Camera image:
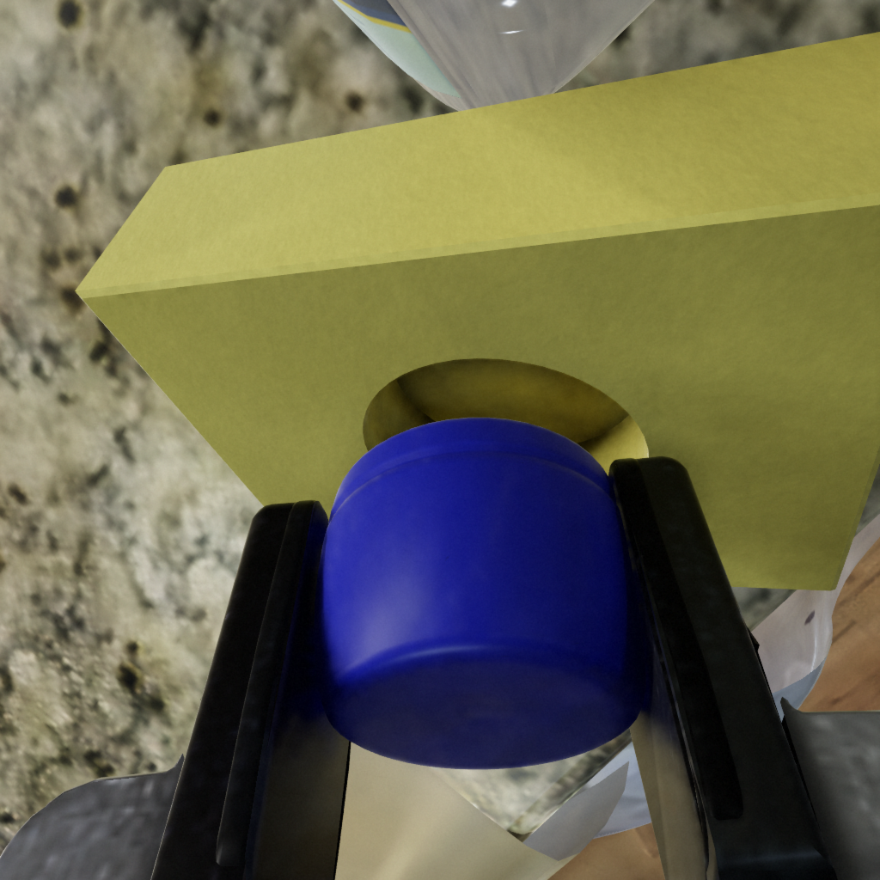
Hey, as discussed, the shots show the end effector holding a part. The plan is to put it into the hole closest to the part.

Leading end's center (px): [473, 505]
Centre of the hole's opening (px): [500, 457]
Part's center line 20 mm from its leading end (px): [480, 683]
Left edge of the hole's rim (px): [362, 433]
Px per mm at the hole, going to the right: 8.2
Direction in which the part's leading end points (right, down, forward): [0.00, -0.73, 0.68]
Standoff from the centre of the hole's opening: 9.7 mm
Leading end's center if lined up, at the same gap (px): [489, 526]
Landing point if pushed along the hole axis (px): [486, 435]
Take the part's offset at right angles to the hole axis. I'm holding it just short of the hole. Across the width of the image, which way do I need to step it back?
To the right.
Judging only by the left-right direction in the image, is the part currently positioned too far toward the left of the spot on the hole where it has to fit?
Yes
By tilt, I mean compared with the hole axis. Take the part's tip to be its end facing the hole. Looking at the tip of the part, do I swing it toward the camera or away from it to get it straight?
Toward
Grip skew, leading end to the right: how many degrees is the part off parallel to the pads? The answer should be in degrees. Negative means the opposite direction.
1
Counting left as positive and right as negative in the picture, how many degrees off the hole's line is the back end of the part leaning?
-10°
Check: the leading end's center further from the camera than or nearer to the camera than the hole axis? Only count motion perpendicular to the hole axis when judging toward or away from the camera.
Nearer
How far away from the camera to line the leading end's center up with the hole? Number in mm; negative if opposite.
3.9
